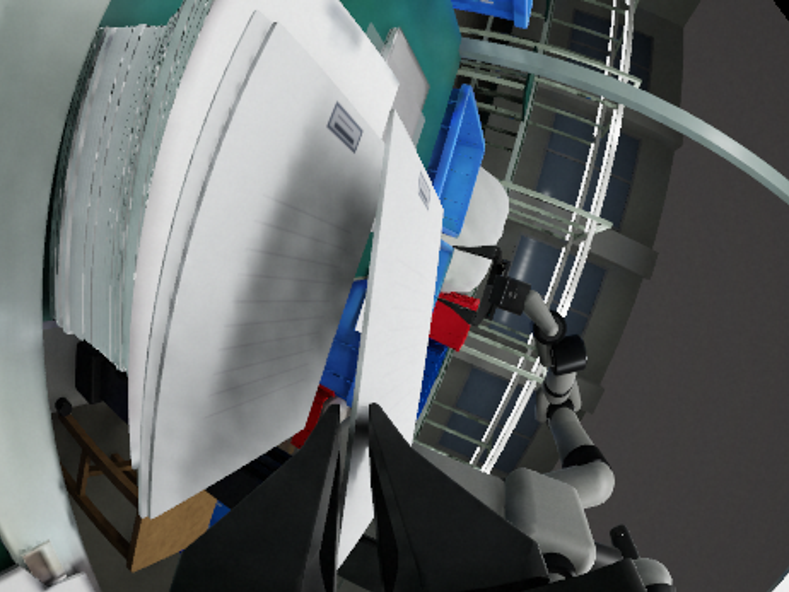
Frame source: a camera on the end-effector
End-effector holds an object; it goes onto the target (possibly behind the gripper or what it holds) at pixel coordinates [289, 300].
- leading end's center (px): (402, 346)
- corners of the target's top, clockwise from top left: (277, 19), (395, 159), (304, 428), (150, 521)
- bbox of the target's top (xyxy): [150, 19, 395, 521]
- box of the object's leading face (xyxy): [330, 108, 440, 571]
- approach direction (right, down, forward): [-0.88, -0.37, 0.30]
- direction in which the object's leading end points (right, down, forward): [-0.93, -0.14, 0.34]
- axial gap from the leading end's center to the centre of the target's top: 39.1 mm
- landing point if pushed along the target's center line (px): (324, 313)

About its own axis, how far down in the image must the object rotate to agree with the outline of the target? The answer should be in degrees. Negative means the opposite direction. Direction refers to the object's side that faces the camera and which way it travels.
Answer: 3

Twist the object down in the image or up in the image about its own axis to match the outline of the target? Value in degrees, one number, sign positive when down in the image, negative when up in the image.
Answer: 3

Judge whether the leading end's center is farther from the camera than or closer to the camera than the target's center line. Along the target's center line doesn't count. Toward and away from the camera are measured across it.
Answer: farther

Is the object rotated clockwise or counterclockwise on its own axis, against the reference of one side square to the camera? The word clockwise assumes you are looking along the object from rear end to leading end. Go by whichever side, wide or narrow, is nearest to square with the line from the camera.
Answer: counterclockwise

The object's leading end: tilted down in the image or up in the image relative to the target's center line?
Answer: down

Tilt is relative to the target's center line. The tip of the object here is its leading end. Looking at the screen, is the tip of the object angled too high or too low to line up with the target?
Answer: Too low

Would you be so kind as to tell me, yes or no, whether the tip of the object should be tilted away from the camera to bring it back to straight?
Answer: No

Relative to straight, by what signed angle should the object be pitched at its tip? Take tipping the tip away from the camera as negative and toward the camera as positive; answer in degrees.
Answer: +3°
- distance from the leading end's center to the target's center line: 34.3 mm
